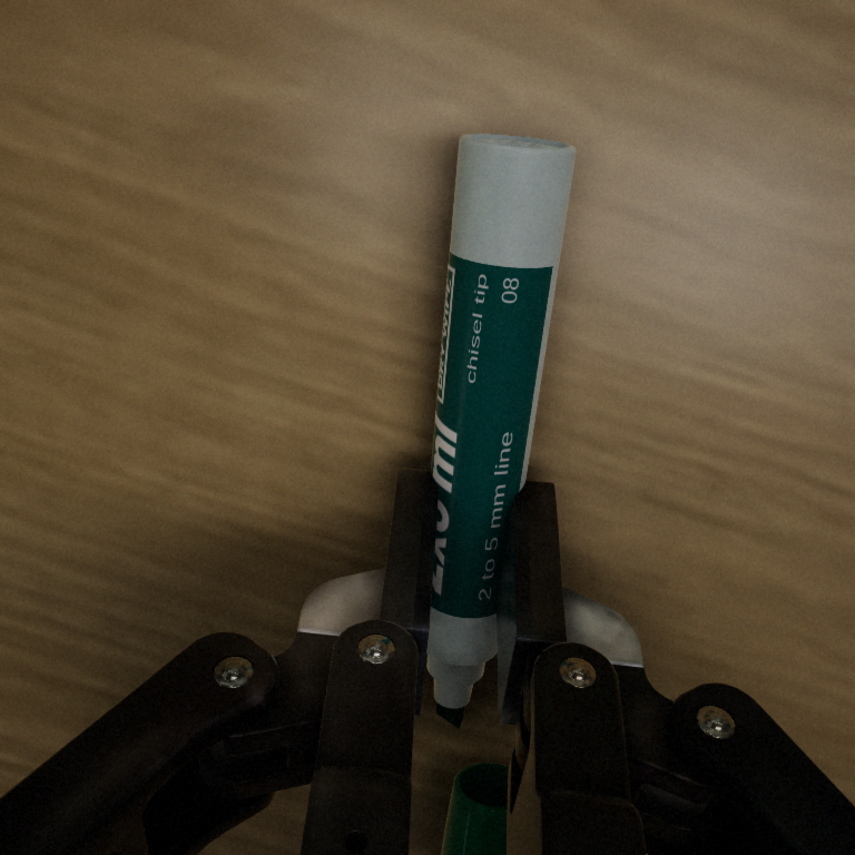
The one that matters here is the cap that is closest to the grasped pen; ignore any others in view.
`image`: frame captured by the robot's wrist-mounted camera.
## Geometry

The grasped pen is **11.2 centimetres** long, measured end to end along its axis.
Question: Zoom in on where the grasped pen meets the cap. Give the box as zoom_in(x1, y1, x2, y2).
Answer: zoom_in(300, 565, 590, 855)
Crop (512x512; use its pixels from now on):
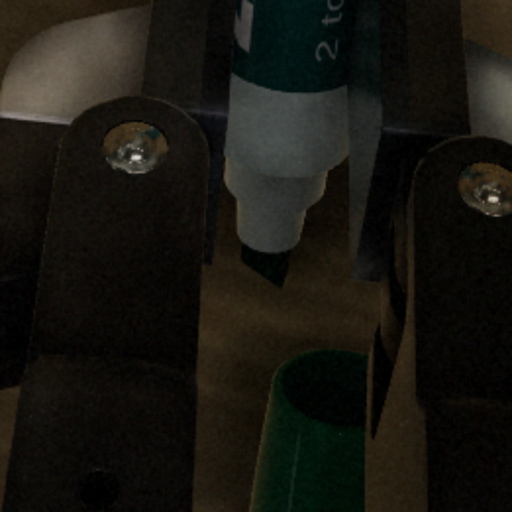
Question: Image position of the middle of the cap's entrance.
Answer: (341, 387)
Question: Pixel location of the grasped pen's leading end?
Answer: (271, 276)
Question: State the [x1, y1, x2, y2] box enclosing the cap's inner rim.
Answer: [281, 351, 401, 426]
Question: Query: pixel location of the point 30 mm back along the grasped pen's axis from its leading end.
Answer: (299, 51)
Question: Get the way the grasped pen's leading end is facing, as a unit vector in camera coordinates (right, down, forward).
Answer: [-0.09, 0.92, 0.38]
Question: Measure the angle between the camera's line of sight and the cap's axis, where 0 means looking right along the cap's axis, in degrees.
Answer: 55.4 degrees
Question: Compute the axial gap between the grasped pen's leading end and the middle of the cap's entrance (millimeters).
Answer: 9.9 mm
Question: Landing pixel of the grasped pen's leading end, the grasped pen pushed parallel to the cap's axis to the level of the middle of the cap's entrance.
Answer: (265, 353)
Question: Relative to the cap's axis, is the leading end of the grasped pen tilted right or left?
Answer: left
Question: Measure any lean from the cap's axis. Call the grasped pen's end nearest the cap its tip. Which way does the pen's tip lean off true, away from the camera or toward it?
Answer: Away
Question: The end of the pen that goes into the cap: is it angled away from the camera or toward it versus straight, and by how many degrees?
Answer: Away from the camera, 8.2°
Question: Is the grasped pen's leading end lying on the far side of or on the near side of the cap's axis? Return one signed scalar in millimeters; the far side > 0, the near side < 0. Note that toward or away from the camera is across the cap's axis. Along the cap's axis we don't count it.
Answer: 4.7
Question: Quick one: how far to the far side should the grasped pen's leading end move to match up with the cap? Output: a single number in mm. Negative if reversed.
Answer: -4.7
